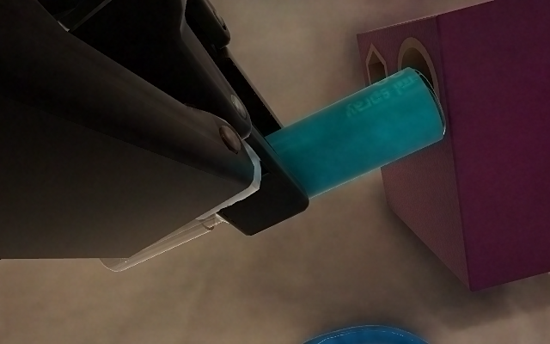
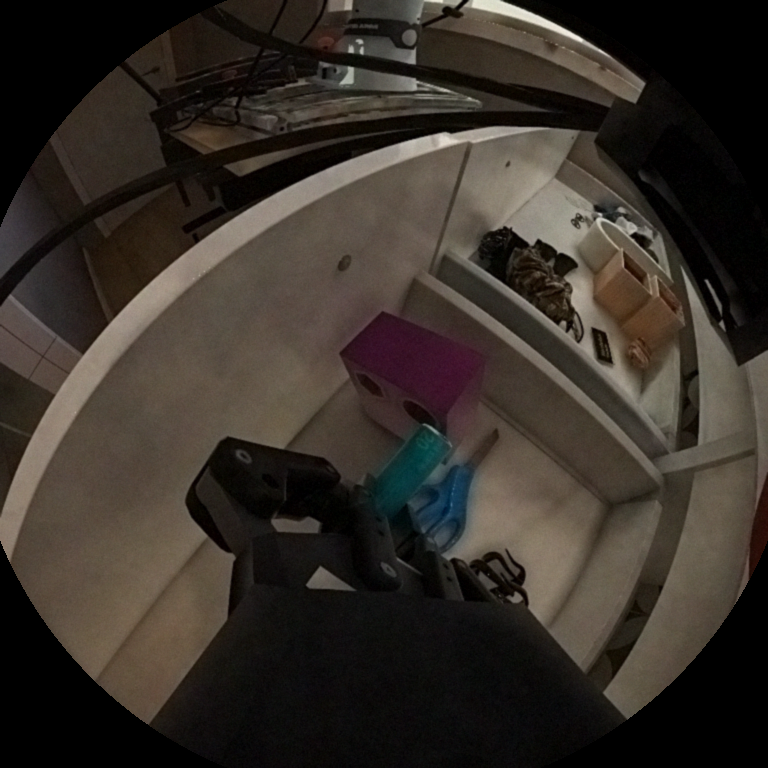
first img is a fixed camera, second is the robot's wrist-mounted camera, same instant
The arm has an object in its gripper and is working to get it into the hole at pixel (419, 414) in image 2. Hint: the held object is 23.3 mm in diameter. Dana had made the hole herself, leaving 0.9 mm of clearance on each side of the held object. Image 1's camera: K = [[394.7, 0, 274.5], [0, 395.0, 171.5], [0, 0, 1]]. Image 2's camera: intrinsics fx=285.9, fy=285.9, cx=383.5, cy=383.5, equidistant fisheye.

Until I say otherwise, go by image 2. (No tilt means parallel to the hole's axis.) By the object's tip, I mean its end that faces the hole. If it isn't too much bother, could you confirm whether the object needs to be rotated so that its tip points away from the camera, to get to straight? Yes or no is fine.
Yes
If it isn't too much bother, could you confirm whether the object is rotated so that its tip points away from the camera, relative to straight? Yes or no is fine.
No
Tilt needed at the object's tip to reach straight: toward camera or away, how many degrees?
Away, 14°
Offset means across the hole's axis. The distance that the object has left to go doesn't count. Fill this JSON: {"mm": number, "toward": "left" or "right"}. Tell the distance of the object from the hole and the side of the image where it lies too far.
{"mm": 16.2, "toward": "right"}
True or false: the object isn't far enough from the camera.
True
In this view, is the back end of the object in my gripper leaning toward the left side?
Yes
